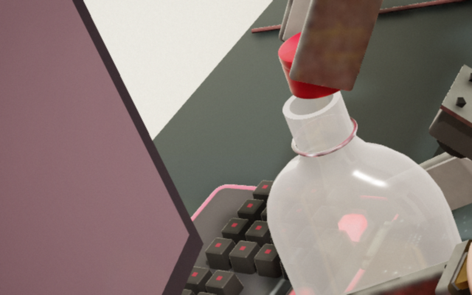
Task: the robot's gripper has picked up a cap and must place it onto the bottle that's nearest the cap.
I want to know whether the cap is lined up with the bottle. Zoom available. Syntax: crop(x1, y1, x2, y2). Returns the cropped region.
crop(220, 0, 380, 160)
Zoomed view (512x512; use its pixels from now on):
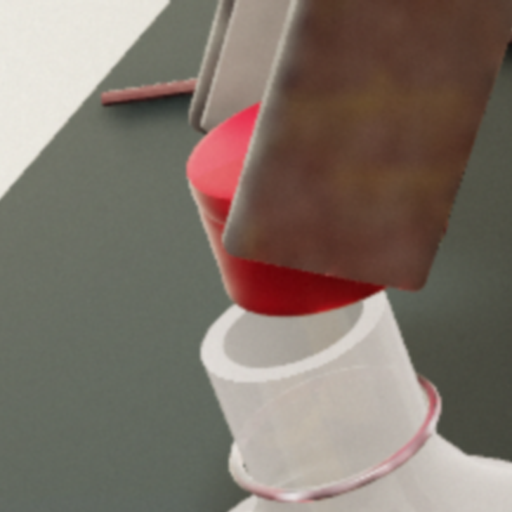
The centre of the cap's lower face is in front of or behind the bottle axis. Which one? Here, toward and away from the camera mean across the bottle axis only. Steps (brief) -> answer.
Bottom at [336, 251], bottle at [292, 324]
Gap along the axis ≈ 2.2 mm
Pushed straight on, it lands at [341, 265]
Its miss has a component of 38.0 px away from the viewer
Scale that way ≈ 3.69 px/mm
Offset = 38.0 / 3.69 = 10.3 mm
So: behind
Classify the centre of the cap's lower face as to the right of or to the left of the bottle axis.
right
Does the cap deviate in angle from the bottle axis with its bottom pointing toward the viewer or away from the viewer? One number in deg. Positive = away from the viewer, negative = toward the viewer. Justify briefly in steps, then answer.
If it were straight, the cap would be seen about 62° from end-on
It's seen about 63° from end-on
Its rear end leans 63 - 62 = 1° away from the viewer, so its bottom points toward the viewer
So: -1
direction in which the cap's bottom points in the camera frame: [0.34, 0.81, 0.48]
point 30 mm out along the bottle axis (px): [216, 127]
